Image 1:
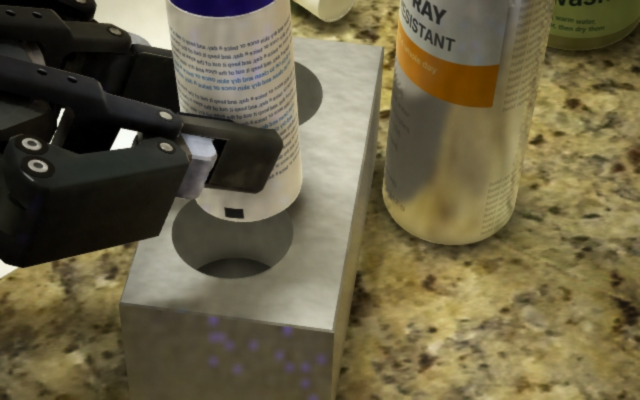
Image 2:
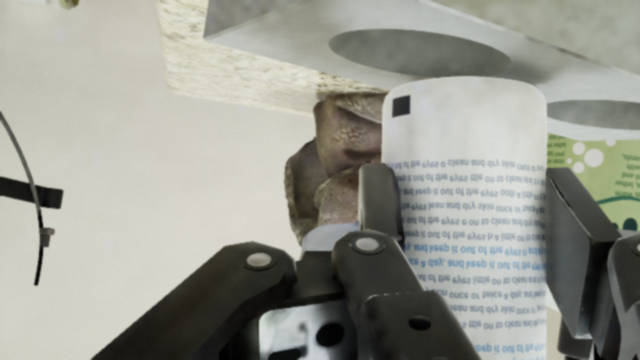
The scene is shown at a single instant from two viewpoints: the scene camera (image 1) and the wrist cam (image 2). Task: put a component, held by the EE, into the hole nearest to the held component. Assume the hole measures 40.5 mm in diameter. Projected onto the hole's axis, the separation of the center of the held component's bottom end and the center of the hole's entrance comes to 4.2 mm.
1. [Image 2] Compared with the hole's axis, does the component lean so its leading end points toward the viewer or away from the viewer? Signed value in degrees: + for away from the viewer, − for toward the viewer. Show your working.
If it were straight, the component would be seen about 78° from end-on
It's seen about 78° from end-on
Its tail end leans 78 - 78 = 0°
Answer: 0
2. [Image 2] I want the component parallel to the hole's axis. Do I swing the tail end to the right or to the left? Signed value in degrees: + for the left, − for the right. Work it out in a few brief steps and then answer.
Leading end at (463, 90)
30 mm back along its center line: (461, 218)
If it were straight, that would be at (446, 217)
The difference has a component of 15.3 px to the right
At about 4.37 px/mm, that's 15.3 / 4.37 = 3.5 mm
Its tail end leans asin(3.5 / 30) = 7° that way, so its leading end points to the left
Answer: 7
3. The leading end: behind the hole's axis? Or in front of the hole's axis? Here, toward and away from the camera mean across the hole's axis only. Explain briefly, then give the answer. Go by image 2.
Image 2: leading end at (463, 90), hole at (418, 56)
Image 1: leading end at (247, 189), hole at (232, 231)
Let g be the gap along the axis, d the offset away from image 2's camera, and s the offset to the right in image 2
s ≈ 11.0 mm
In image 2 it looks 6.8 mm out along the axis: 0.97 g + 0.24 d - 0.01 s = 6.8
In image 1 it looks 5.5 mm across the axis (right is positive): 0.89 d - 0.45 s = 5.5
Solving: g = 4.2 mm, d = 11.7 mm
Answer: Behind
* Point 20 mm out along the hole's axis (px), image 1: (231, 190)
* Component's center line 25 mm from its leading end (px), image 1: (241, 132)
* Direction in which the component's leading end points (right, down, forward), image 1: [0.04, 0.74, 0.67]
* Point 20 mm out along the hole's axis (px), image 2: (406, 144)
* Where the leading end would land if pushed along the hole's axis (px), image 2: (465, 73)
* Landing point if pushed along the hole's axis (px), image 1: (247, 197)
